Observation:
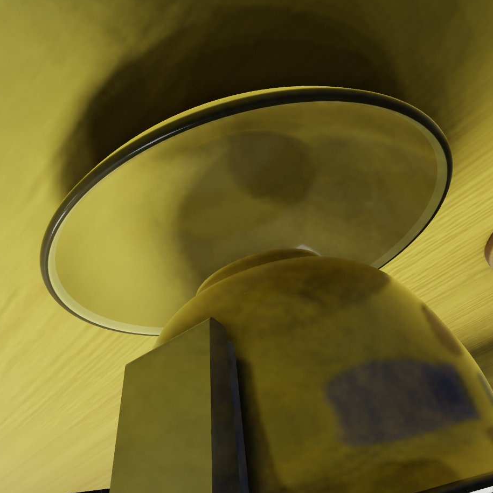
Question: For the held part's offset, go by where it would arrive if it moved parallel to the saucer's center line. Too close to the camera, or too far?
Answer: Too far.
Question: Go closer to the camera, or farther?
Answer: Closer.
